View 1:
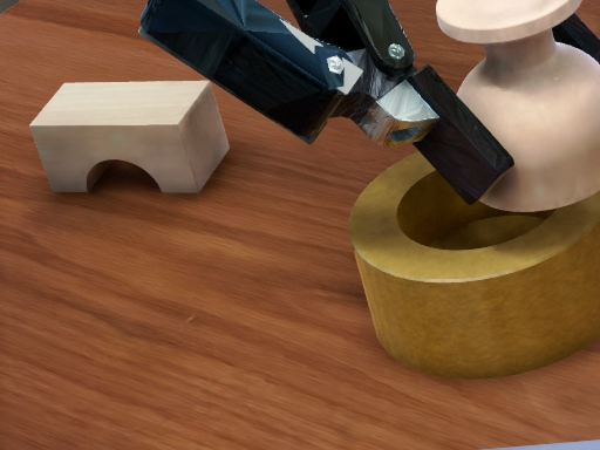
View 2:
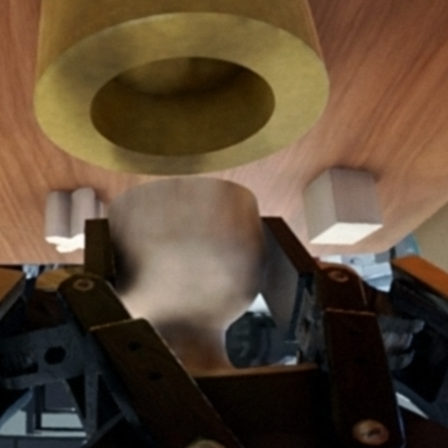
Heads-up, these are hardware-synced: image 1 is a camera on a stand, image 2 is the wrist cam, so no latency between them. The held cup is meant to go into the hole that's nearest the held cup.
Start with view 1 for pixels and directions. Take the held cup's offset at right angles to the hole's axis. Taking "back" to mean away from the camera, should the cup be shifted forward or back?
back
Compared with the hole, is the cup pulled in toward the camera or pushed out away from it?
Pulled in
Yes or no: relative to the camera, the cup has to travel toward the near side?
No
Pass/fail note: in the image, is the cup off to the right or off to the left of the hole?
Off to the right
